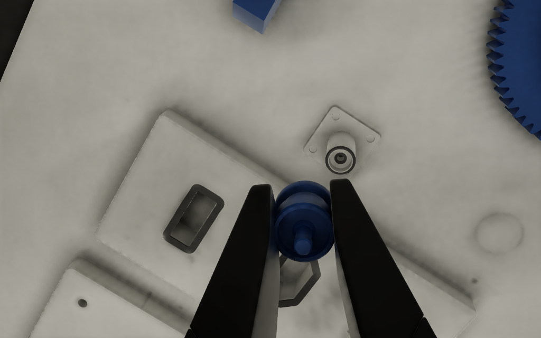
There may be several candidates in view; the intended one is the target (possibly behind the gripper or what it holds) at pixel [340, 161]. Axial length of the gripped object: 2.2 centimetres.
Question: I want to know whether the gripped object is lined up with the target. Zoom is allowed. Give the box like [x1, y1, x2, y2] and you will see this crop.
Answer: [250, 120, 410, 280]
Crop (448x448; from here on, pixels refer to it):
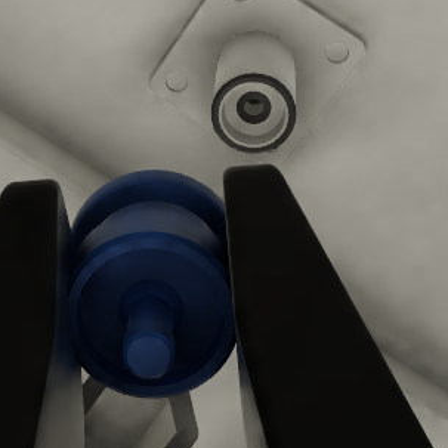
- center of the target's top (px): (253, 115)
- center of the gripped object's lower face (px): (154, 250)
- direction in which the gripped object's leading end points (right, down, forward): [0.07, -0.26, 0.96]
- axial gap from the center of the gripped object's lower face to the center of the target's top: 29 mm
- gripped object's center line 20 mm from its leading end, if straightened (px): (132, 366)
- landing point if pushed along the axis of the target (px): (176, 131)
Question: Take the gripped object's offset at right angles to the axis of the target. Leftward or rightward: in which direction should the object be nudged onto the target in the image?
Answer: Rightward
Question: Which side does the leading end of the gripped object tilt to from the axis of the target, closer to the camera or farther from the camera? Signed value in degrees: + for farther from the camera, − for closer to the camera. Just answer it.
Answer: 5
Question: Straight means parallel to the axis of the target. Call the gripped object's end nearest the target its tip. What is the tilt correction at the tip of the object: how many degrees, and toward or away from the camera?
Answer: 5° toward the camera
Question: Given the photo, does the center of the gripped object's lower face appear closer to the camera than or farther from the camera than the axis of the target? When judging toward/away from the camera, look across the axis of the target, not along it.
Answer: farther
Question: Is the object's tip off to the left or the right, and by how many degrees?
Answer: The left, 3°
